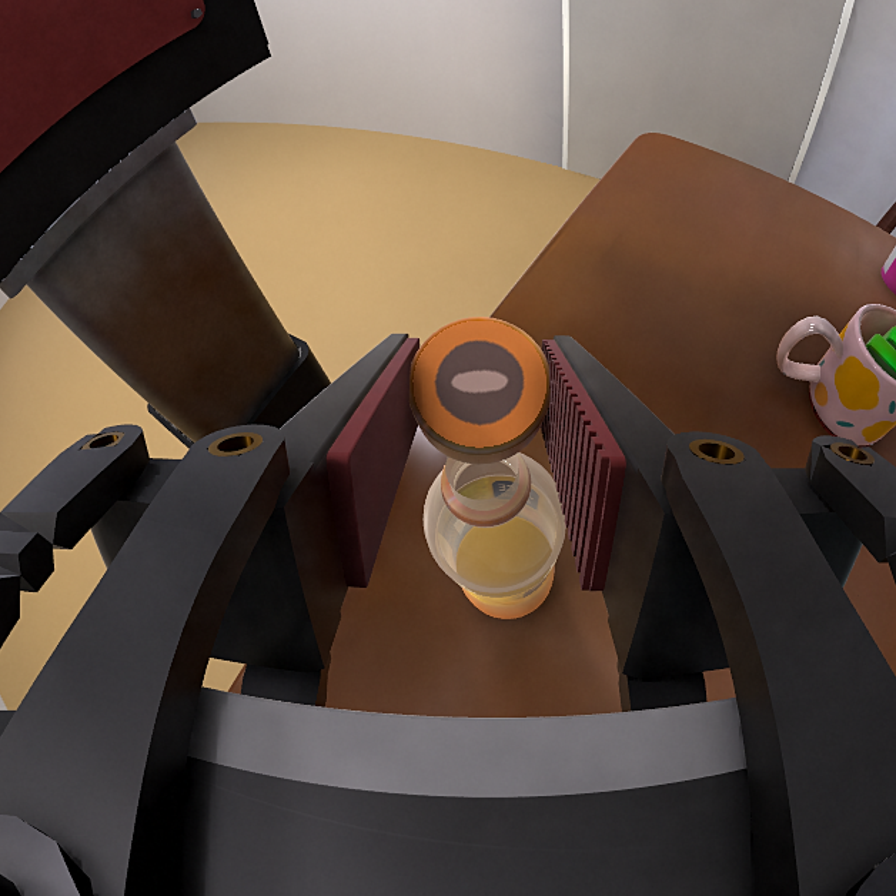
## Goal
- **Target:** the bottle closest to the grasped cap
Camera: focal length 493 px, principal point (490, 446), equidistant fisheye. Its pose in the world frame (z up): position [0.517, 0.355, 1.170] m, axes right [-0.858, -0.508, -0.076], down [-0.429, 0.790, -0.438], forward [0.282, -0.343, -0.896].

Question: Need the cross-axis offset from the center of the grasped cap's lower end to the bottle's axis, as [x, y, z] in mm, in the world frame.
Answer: [7.8, -3.8, 0.0]
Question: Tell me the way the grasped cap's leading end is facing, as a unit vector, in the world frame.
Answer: [0.22, -0.19, -0.96]
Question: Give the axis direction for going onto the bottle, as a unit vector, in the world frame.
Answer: [0.00, 0.00, -1.00]
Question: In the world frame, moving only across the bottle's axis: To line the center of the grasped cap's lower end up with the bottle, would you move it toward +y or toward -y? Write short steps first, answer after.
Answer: Move to the right ≈ -3.3 mm, along [-0.75, -0.66, 0.00]
Move further from the camera ≈ 8.0 mm, along [0.66, -0.75, 0.00]
y: -3.3 × -0.66 + 8.0 × -0.75 = -3.8 mm
Answer: -y
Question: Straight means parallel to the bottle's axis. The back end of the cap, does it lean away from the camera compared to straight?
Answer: No
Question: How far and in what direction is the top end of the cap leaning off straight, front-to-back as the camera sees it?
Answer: 17° toward the camera
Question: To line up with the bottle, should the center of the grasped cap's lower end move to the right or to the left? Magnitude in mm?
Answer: Left, 3.3 mm
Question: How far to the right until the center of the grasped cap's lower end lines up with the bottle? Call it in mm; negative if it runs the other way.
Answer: -3.3
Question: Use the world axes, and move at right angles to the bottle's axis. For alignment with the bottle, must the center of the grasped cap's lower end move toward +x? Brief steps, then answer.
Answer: Move to the right ≈ -3.3 mm, along [-0.75, -0.66, 0.00]
Move further from the camera ≈ 8.0 mm, along [0.66, -0.75, 0.00]
x: -3.3 × -0.75 + 8.0 × 0.66 = 7.8 mm
Answer: Yes
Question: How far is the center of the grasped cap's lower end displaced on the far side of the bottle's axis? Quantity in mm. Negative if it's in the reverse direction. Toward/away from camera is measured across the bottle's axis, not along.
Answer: -8.0
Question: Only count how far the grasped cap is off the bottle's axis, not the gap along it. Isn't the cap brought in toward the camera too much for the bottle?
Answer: Yes
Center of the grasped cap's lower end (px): (479, 398)
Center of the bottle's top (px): (484, 477)
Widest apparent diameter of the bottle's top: 89 px
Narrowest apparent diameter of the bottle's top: 81 px
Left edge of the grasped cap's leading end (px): (414, 411)
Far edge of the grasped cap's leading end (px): (468, 337)
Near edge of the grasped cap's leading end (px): (492, 463)
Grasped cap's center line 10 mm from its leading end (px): (479, 386)
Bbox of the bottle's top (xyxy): [441, 438, 528, 519]
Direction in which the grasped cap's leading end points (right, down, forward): [-0.02, 0.17, 0.98]
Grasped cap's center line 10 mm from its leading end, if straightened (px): (475, 375)
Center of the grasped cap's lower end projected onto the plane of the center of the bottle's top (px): (497, 495)
